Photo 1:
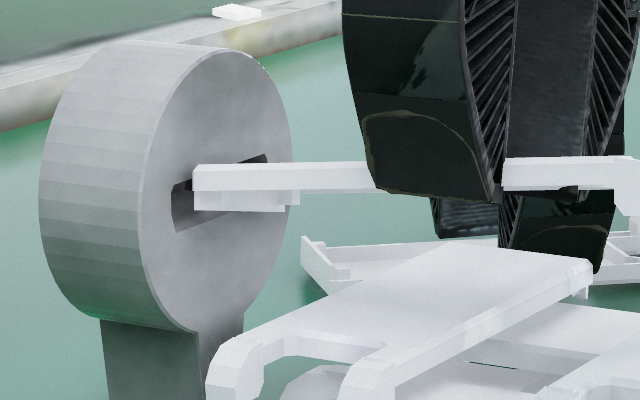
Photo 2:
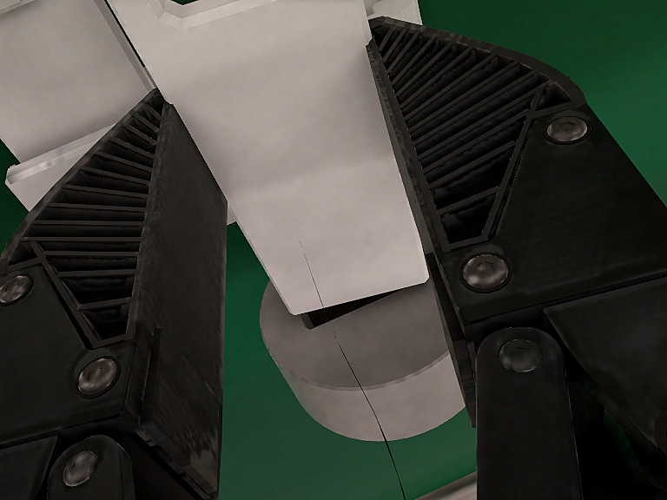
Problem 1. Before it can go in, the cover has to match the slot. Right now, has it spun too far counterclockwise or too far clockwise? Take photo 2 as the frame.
clockwise

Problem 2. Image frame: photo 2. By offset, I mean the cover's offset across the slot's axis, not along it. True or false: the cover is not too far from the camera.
True

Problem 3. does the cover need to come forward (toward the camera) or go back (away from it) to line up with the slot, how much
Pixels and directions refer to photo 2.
back, 0.8 mm

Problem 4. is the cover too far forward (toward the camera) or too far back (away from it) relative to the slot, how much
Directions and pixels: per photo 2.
too far forward, 0.8 mm

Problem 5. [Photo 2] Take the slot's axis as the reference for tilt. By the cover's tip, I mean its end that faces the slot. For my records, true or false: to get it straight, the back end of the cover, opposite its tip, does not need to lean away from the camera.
False

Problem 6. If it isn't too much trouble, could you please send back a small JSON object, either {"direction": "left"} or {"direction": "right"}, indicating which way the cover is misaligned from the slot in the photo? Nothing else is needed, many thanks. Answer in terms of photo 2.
{"direction": "left"}

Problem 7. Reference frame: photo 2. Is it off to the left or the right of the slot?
left
